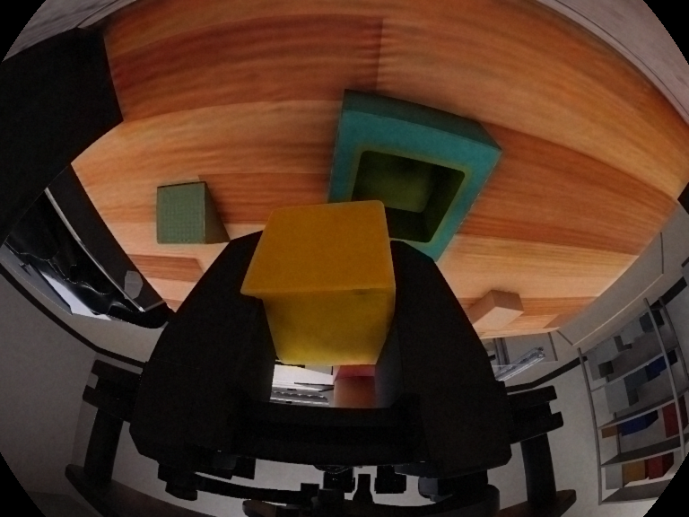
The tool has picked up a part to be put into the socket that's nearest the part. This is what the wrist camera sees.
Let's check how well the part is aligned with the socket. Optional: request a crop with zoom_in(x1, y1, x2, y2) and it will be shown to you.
zoom_in(190, 80, 580, 470)
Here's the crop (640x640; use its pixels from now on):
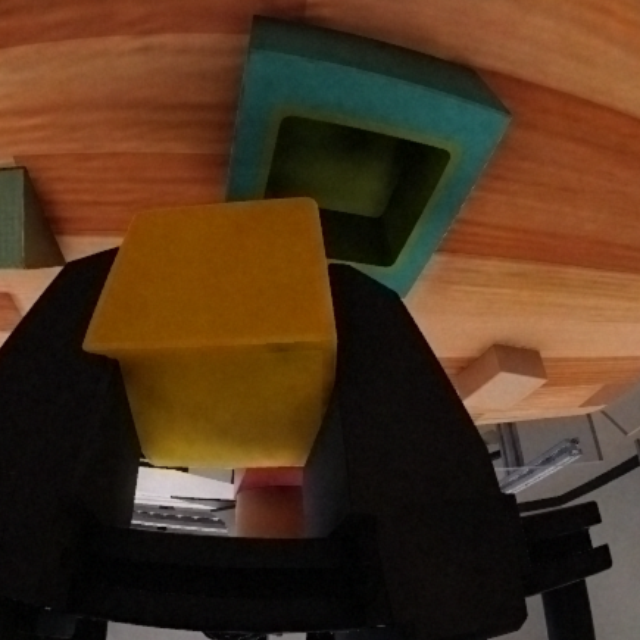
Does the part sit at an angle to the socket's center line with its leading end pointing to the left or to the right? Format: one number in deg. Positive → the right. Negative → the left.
-1
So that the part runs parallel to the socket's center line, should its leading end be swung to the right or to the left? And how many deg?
Right, 1°
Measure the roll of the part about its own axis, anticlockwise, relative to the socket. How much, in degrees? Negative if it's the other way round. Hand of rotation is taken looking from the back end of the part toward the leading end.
+16
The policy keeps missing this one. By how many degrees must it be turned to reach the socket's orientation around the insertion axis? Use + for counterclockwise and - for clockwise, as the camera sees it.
-16°
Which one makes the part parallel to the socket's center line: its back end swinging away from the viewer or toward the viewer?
Away
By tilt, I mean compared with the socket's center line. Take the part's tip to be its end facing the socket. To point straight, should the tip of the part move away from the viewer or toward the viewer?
toward
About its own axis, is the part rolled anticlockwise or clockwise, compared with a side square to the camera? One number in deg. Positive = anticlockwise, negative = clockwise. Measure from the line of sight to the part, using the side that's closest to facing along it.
+12
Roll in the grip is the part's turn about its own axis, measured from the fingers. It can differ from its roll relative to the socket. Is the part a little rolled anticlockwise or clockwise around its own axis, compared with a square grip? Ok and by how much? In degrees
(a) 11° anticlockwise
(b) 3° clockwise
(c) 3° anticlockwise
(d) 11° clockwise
a
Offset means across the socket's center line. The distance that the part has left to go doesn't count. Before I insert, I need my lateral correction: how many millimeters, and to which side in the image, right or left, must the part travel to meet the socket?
21 mm, right
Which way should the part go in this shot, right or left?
It should go right.
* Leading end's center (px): [234, 274]
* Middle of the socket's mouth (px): [347, 201]
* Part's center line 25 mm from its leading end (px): [223, 395]
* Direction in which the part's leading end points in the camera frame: [0.03, -0.68, 0.73]
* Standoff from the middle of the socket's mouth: 19 mm
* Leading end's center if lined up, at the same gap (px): [358, 272]
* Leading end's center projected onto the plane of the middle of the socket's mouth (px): [240, 203]
